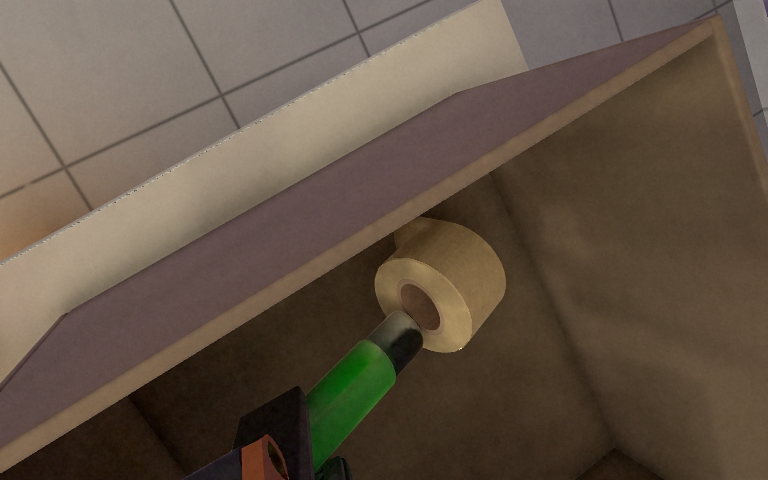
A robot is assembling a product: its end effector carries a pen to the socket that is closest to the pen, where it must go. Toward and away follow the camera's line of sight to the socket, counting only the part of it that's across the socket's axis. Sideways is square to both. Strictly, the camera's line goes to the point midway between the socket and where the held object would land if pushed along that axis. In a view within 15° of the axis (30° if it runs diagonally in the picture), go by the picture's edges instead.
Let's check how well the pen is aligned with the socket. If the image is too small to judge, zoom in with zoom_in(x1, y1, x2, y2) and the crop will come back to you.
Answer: zoom_in(220, 210, 480, 470)
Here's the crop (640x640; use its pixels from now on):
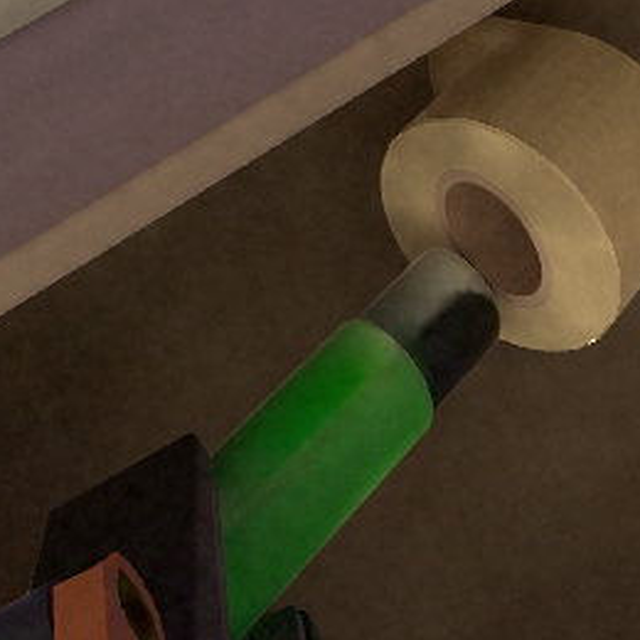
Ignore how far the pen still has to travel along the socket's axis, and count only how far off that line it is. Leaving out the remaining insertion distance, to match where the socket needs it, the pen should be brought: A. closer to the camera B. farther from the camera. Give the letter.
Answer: A
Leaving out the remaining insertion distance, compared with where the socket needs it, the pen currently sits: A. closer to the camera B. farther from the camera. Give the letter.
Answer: B
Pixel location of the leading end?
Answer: (466, 291)
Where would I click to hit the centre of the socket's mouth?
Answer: (492, 239)
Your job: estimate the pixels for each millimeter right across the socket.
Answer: 6.6
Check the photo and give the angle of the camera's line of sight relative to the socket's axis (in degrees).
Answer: 53 deg
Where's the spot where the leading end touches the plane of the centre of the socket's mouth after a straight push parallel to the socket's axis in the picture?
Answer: (473, 283)
